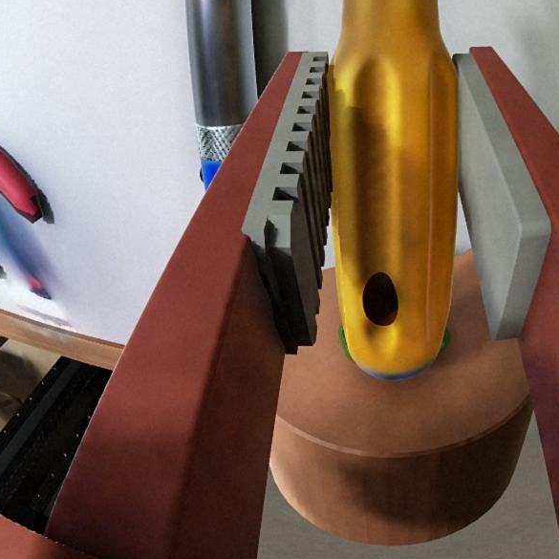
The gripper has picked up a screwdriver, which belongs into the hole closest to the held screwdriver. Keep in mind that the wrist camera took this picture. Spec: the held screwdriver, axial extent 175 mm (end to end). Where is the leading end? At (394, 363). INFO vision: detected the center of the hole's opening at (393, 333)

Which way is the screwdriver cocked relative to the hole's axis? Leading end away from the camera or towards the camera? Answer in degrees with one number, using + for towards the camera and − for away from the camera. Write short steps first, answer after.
If it were straight, the screwdriver would be seen about 45° from end-on
It's seen about 52° from end-on
Its back end leans 52 - 45 = 7° away from the camera, so its leading end points towards the camera
=> +7
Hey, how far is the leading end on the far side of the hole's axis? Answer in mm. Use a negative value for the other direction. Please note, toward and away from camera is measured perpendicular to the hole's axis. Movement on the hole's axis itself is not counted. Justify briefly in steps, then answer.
Leading end at (394, 363), hole at (393, 333)
Gap along the axis ≈ 2.9 mm
Pushed straight in, it lands at (394, 373)
Its miss has a component of 39.9 px towards the camera
Scale that way ≈ 3.26 px/mm
Offset = 39.9 / 3.26 = 12.2 mm
=> -12.2
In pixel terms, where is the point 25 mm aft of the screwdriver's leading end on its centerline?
(393, 245)
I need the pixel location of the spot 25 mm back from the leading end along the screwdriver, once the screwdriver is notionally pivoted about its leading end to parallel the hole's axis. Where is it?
(394, 253)
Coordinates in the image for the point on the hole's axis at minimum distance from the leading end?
(393, 323)
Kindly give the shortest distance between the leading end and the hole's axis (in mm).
12.2 mm
